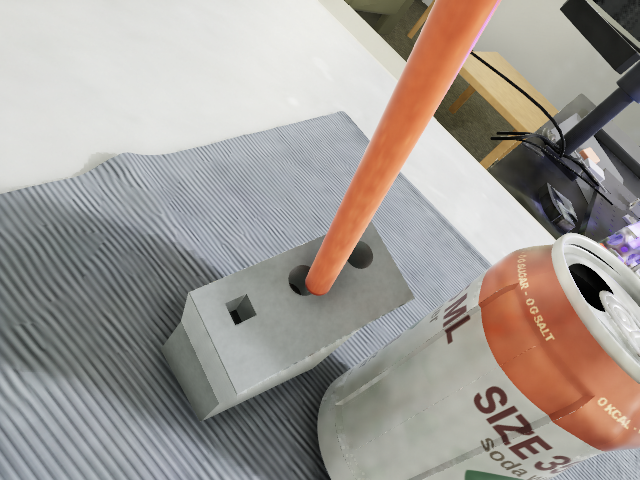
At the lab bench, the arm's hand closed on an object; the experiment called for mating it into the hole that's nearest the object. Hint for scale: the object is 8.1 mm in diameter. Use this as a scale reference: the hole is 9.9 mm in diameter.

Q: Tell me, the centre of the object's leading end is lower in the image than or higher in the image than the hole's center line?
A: lower

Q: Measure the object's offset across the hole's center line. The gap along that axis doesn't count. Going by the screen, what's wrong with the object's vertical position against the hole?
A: It's low

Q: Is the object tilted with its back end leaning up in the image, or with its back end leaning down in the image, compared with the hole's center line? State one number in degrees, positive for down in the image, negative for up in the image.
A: -8

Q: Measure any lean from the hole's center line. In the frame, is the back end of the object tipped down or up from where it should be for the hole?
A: up

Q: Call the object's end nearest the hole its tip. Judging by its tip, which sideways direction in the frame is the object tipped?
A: Right

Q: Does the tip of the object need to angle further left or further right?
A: Further left
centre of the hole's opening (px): (303, 280)
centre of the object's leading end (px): (317, 284)
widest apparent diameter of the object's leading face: 26 px
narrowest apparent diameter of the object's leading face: 23 px
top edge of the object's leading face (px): (317, 272)
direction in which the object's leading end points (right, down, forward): [-0.22, 0.49, 0.84]
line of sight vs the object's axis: 28 degrees
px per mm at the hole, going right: 3.1
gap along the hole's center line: 0.7 mm
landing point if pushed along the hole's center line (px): (316, 284)
